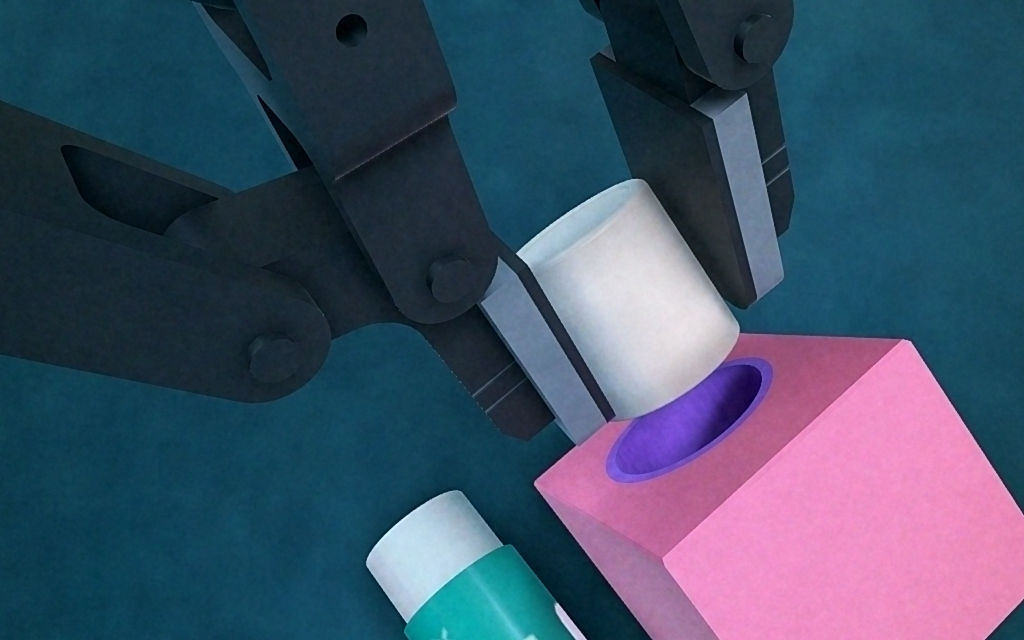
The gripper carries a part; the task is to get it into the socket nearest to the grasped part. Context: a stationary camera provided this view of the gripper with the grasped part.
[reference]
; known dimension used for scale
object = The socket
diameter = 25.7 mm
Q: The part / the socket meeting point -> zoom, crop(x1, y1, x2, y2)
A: crop(460, 180, 830, 550)
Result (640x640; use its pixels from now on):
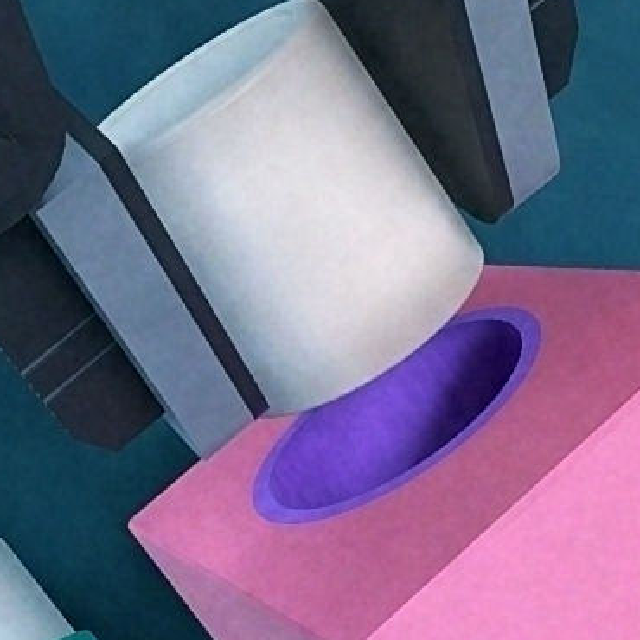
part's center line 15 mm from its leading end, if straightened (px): x=257, y=187
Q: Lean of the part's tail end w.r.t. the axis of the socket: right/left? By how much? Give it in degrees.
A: 1 degree right
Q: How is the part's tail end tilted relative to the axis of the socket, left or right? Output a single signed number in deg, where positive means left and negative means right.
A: -1
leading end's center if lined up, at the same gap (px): x=340, y=339
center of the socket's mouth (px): x=391, y=411
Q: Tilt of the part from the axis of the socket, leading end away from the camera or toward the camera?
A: away
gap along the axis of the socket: 8.0 mm
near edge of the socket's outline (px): x=425, y=459
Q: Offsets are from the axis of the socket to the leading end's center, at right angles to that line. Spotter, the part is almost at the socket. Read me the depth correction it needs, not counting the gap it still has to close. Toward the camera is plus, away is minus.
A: +0.8 mm
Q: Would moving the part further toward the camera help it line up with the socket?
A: Yes
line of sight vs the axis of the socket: 69 degrees
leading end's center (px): x=355, y=325
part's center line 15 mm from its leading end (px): x=261, y=187
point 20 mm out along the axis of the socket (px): x=261, y=228
